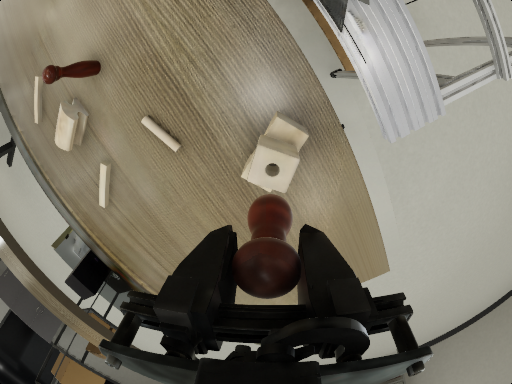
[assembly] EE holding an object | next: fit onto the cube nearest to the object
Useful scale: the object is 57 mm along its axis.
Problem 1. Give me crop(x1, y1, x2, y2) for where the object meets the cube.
crop(160, 100, 430, 370)
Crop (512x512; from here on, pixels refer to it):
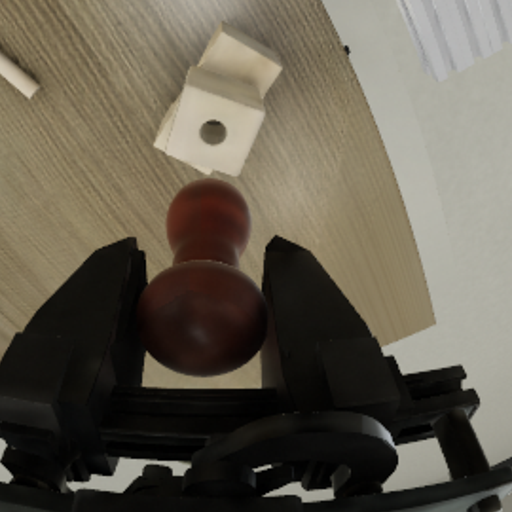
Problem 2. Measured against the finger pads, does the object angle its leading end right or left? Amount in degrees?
right, 2 deg
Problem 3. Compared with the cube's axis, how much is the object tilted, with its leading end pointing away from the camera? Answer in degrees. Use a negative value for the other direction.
6
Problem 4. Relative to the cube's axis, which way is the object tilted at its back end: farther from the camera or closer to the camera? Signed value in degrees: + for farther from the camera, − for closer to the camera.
-6
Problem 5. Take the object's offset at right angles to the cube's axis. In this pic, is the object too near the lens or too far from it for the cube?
Too far
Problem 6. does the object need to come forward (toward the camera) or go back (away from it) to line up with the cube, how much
forward, 11 mm
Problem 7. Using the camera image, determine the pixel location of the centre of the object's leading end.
(209, 212)
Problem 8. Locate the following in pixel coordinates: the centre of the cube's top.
(213, 133)
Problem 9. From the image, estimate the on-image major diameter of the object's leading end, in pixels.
79 px
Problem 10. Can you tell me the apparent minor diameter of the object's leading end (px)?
69 px
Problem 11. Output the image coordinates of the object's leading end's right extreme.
(248, 215)
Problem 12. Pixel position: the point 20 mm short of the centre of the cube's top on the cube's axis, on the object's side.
(211, 159)
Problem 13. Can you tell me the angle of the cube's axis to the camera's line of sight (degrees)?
24 deg
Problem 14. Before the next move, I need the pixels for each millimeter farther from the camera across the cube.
2.5
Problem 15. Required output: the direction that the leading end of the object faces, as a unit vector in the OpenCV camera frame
[0.09, -0.40, 0.91]
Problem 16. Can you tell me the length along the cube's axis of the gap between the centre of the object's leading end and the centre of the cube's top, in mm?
34 mm
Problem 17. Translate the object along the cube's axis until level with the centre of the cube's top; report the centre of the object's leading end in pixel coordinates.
(212, 160)
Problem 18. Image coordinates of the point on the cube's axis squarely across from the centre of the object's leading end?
(210, 182)
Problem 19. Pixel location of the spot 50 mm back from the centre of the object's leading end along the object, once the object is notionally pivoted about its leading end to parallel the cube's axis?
(199, 347)
